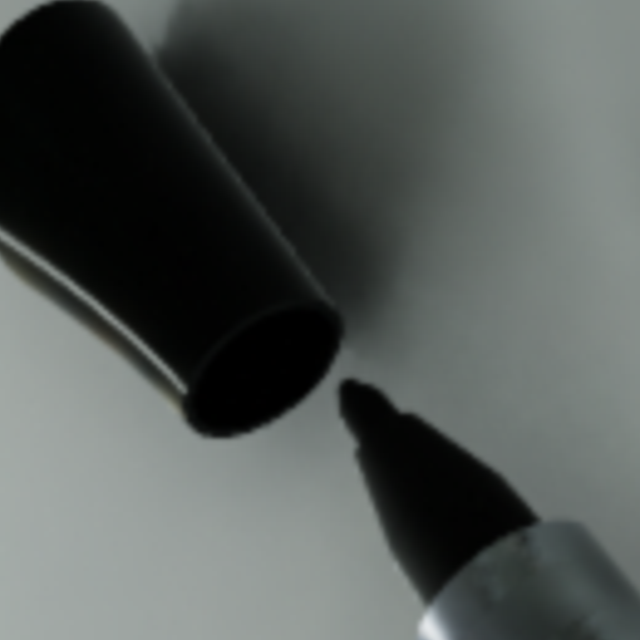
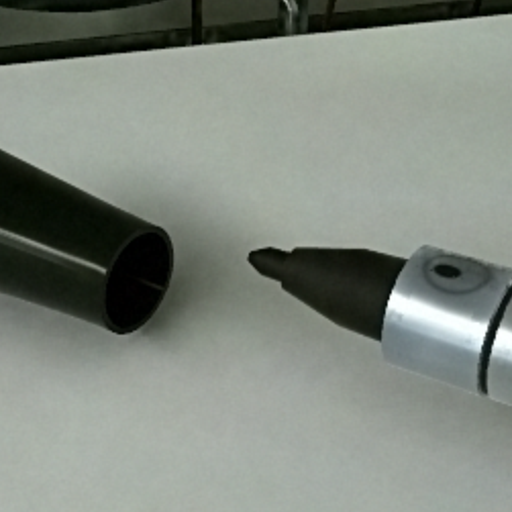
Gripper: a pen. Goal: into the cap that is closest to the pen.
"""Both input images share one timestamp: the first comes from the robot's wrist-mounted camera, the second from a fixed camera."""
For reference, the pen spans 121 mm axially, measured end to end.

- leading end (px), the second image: [249, 255]
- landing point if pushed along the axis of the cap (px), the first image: [266, 288]
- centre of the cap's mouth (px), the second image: [138, 280]
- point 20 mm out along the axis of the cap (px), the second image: [260, 333]
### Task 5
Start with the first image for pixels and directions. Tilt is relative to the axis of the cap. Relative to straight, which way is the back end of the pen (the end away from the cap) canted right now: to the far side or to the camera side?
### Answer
Camera side
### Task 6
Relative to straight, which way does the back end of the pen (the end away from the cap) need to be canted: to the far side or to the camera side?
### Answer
Far side
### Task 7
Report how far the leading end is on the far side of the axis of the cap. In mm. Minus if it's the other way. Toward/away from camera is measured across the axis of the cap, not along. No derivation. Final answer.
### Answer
-9.2
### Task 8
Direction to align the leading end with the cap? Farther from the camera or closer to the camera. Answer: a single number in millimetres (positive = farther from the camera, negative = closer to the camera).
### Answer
9.2
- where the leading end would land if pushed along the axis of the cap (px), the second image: [181, 229]
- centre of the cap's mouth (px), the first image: [264, 369]
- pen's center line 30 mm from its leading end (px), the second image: [457, 320]
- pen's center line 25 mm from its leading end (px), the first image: [517, 608]
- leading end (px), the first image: [343, 383]
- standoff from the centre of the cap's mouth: 11.4 mm
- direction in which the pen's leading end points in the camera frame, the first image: [-0.56, -0.66, 0.51]
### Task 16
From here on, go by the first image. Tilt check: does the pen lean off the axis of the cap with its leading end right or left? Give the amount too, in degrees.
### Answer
right, 1 degree
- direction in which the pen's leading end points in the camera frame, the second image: [-0.83, -0.31, 0.47]
